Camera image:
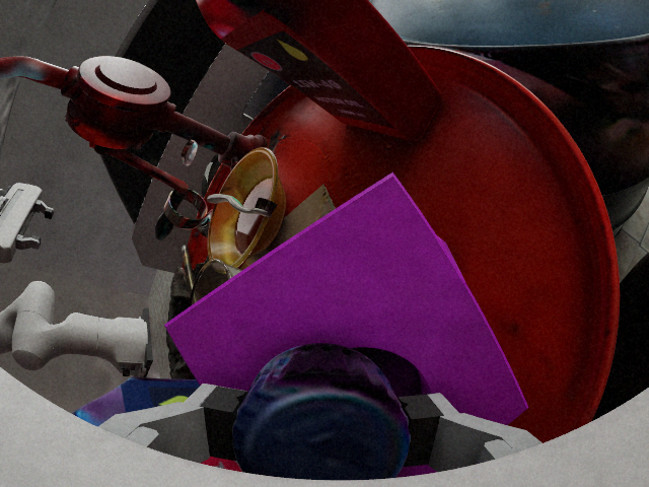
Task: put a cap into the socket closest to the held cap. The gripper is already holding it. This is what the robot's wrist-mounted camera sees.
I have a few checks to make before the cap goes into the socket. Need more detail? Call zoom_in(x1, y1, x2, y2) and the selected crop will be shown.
zoom_in(140, 107, 520, 487)
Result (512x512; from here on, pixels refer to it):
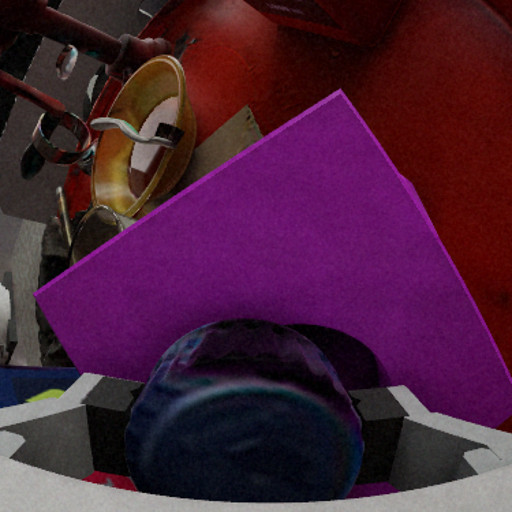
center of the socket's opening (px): (295, 416)
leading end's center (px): (243, 411)
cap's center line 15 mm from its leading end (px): (244, 439)
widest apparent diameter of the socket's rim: 198 px
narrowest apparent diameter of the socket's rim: 164 px
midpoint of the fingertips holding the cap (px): (244, 412)
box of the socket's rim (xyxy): [196, 324, 393, 489]
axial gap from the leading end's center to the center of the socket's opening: 3.3 mm
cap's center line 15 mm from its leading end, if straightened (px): (238, 443)
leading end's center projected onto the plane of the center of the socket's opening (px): (245, 405)
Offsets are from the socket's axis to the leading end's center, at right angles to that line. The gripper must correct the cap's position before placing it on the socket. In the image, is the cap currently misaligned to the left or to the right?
To the left
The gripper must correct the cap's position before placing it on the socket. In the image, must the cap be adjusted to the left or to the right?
To the right
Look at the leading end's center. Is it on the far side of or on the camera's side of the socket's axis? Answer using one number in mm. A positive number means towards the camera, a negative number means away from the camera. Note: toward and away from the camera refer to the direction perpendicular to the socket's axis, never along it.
3.0
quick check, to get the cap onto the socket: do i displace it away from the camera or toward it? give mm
away from the camera, 3.0 mm
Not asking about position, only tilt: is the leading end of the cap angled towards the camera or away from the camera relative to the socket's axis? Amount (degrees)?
away, 3.9 deg
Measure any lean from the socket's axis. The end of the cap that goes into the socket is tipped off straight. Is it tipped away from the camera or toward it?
away
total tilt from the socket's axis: 6.1 deg
